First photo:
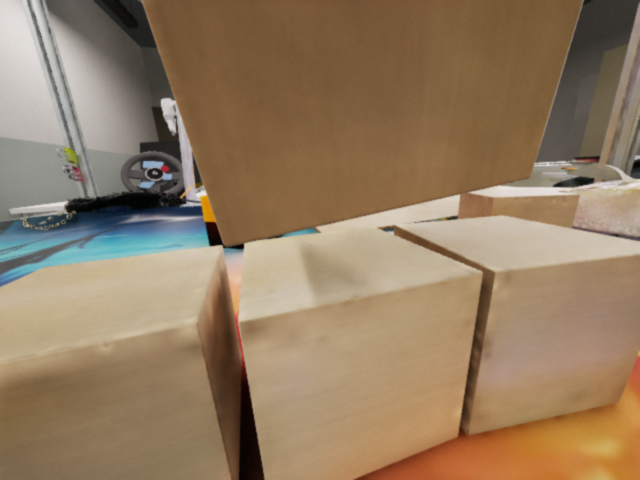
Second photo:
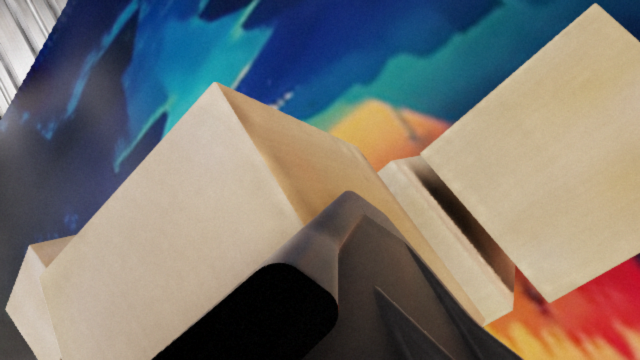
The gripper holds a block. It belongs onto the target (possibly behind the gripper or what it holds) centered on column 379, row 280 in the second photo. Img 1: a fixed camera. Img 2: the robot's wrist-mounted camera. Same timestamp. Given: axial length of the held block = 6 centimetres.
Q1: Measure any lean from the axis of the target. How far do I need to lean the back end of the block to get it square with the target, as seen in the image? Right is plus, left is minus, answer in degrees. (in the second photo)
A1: 2°

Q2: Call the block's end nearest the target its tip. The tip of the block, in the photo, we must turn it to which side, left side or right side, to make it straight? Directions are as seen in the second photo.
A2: left

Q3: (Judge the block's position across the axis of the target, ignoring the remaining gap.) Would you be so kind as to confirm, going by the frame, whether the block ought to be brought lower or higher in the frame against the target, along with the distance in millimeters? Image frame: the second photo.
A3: Lower, 6.4 mm

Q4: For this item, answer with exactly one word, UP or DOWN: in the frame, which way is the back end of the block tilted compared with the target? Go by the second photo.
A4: UP

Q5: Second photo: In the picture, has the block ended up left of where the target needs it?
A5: Yes
